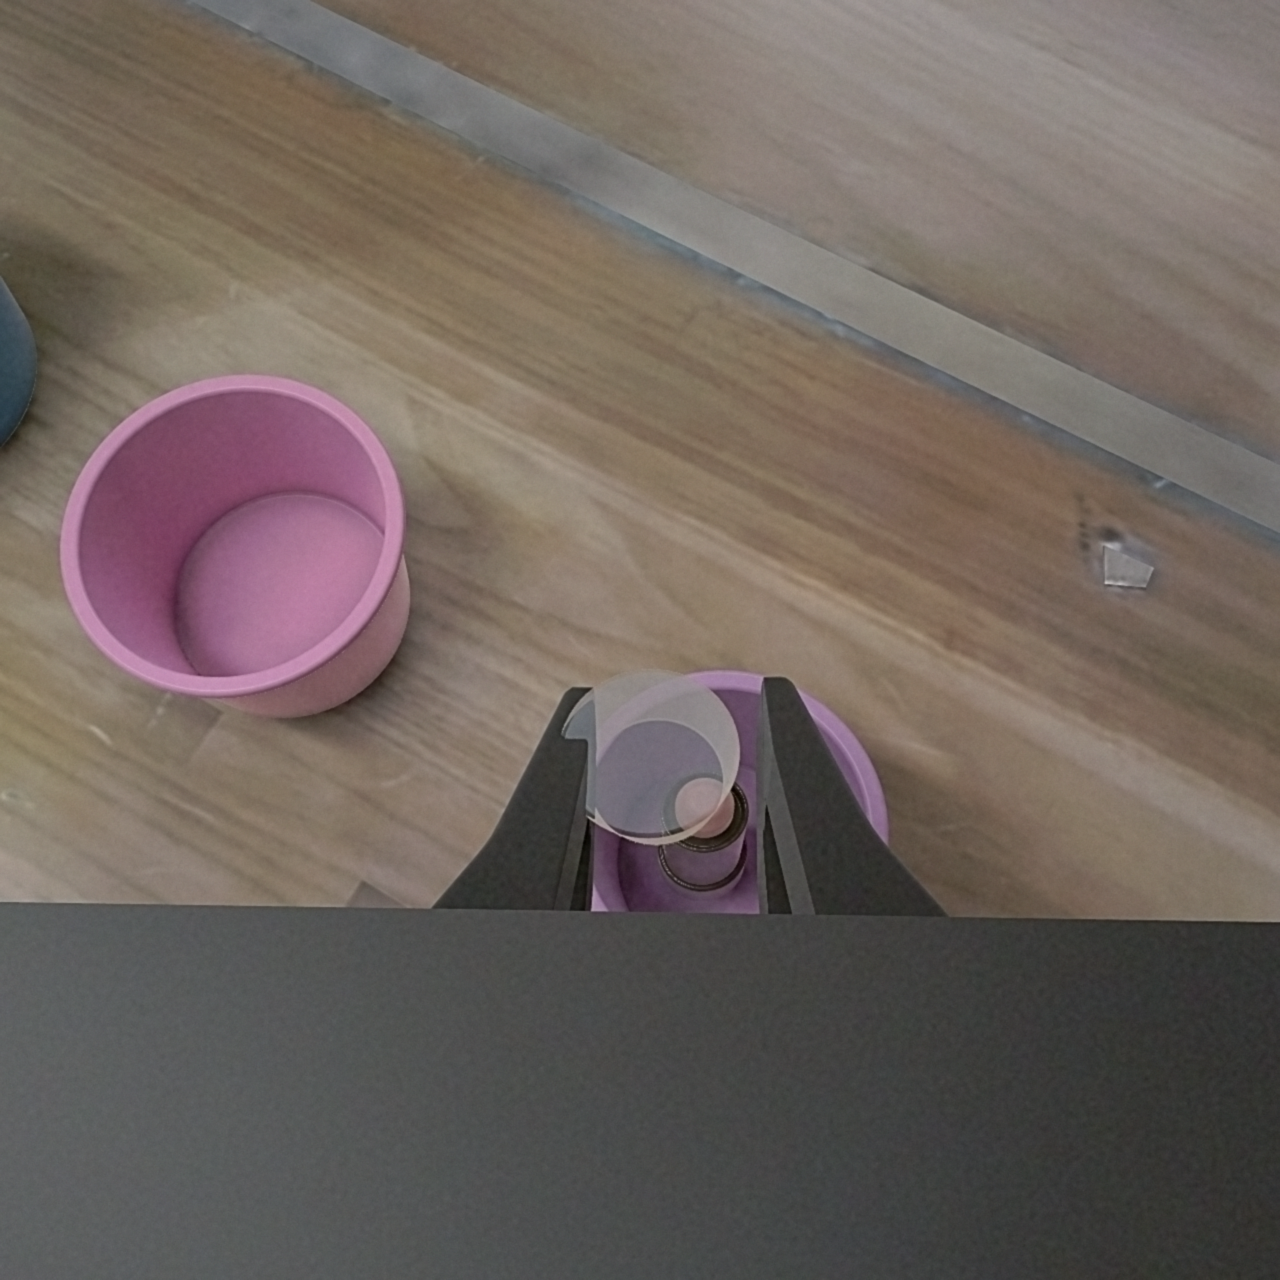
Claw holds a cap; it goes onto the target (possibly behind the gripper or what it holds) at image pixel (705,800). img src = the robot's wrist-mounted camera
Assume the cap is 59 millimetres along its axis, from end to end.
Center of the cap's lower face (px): x=656, y=782
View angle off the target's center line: 11°
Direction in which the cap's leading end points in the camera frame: [0.01, 0.16, 0.99]
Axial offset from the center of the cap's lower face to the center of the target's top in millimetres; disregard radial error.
Hard to tell when looking along the axis: about 16 to 41 mm. A look from the side would settle it.
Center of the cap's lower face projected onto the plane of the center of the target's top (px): x=658, y=820
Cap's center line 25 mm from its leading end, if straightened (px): x=655, y=743
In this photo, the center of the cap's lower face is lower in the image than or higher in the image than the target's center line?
Lower
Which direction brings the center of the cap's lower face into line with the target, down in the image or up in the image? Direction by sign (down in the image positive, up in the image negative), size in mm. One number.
-4
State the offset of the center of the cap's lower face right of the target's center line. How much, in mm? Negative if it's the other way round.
-8
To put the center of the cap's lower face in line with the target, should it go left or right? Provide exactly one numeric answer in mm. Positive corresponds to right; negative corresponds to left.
8
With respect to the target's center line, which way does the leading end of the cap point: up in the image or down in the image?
Up
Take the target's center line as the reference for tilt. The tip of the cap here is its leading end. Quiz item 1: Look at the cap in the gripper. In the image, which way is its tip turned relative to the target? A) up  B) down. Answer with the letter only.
A
